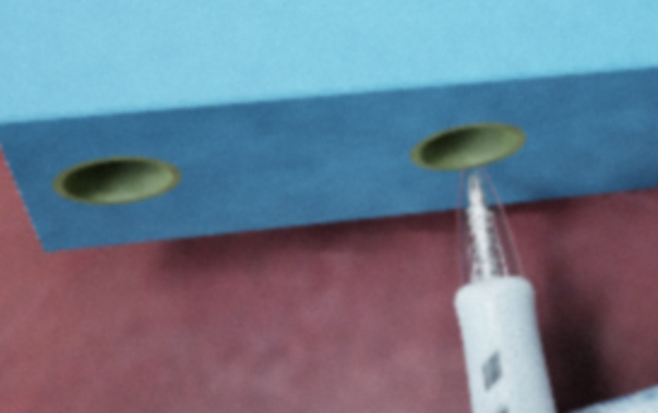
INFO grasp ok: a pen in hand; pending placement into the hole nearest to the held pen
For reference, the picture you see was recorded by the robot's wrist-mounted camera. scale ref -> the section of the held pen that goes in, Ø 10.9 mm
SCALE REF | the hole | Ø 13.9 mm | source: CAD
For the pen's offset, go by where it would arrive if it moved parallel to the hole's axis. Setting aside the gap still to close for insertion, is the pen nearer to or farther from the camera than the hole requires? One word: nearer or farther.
farther
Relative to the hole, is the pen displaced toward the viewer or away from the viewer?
Away from the viewer
